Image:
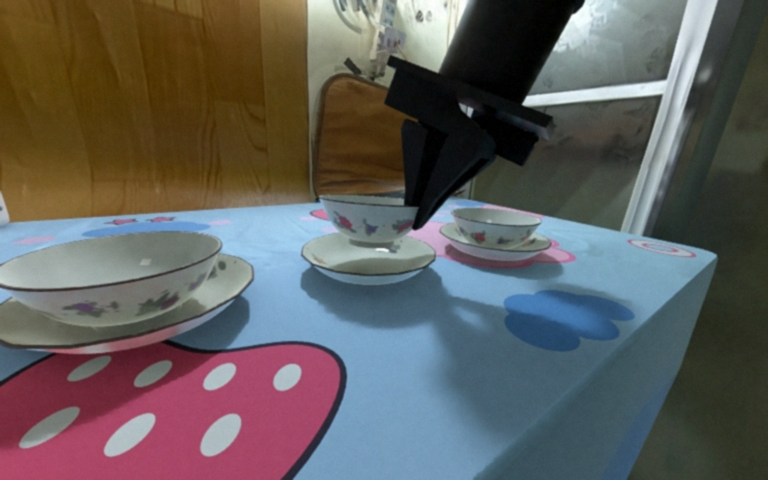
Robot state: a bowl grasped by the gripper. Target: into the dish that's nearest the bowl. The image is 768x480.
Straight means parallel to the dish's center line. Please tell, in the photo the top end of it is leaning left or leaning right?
right
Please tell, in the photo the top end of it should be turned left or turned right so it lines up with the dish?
left
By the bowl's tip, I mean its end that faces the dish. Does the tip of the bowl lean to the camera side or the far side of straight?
It leans to the camera side, by 5°.
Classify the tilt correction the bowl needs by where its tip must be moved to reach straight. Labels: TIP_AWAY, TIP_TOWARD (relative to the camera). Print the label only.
TIP_AWAY
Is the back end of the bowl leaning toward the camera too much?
No
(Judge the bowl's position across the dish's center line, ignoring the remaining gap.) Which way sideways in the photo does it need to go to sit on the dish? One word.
left
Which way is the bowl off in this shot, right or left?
It's off to the right.
